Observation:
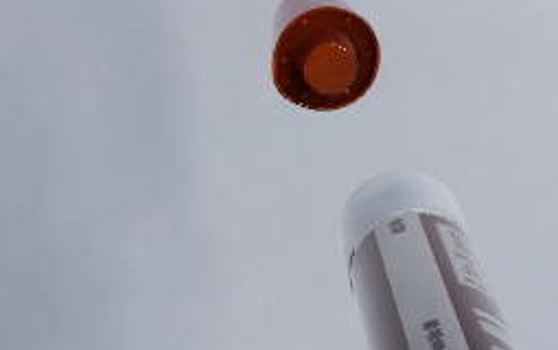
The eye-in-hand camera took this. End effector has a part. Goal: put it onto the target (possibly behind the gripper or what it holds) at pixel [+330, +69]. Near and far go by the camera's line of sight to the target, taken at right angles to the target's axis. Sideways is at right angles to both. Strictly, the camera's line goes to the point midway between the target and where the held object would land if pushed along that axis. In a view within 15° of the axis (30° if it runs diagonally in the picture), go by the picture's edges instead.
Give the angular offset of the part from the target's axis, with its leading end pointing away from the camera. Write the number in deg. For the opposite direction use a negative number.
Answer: 1
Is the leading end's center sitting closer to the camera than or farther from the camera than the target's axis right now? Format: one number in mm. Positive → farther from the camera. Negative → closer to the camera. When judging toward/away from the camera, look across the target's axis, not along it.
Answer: 12.5
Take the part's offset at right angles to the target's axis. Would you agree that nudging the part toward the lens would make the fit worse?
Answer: No
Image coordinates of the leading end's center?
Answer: (399, 226)
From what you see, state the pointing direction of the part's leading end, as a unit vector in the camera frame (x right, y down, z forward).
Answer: [0.02, -0.43, 0.90]
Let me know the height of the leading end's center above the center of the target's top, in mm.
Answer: 42.5
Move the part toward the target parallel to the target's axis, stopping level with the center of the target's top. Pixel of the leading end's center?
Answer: (360, 133)
